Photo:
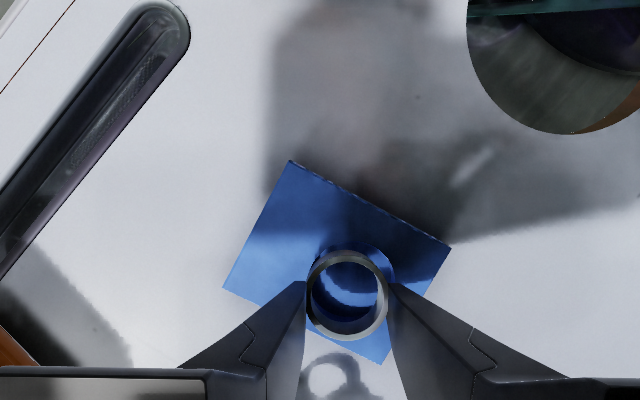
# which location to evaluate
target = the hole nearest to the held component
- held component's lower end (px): (344, 288)
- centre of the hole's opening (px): (351, 283)
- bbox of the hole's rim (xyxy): [307, 240, 395, 325]
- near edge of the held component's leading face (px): (333, 251)
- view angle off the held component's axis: 16°
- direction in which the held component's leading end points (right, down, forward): [0.00, -0.01, 1.00]
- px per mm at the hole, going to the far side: 2.7
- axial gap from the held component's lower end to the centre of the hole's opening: 3 mm
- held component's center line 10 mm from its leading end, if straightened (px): (347, 301)
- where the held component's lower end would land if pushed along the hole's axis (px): (343, 285)

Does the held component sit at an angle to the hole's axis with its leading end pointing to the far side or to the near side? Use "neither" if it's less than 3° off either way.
far side
